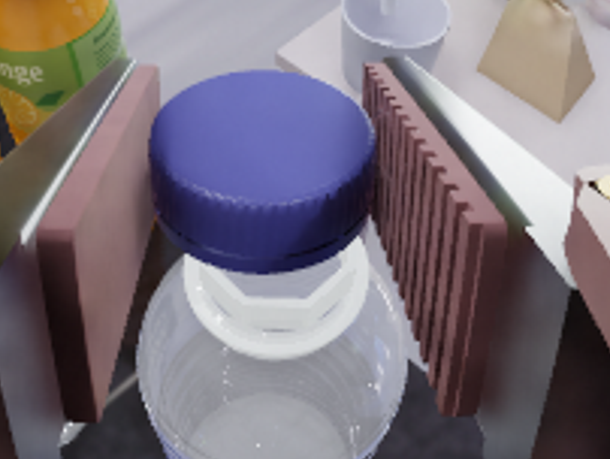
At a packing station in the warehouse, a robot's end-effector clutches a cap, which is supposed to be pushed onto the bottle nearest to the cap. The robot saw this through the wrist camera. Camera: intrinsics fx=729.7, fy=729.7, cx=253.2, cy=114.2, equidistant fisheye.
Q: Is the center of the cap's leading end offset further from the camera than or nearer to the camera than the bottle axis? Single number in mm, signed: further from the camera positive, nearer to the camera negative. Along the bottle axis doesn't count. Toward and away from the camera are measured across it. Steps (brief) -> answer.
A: Leading end at (262, 193), bottle at (277, 236)
Gap along the axis ≈ 11.7 mm
Pushed straight on, it lands at (261, 235)
Its miss has a component of 0.6 px further from the camera
Scale that way ≈ 5.48 px/mm
Offset = 0.6 / 5.48 = 0.1 mm
=> 0.1

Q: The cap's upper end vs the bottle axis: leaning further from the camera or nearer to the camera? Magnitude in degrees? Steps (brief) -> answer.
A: If it were straight, the cap would be seen about 34° from end-on
It's seen about 48° from end-on
Its upper end leans 48 - 34 = 14° further from the camera, so its leading end points nearer to the camera
=> 14° further
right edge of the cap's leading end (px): (371, 194)
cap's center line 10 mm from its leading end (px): (262, 137)
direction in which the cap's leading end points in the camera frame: [0.01, 0.81, 0.58]
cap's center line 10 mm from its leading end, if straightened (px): (262, 150)
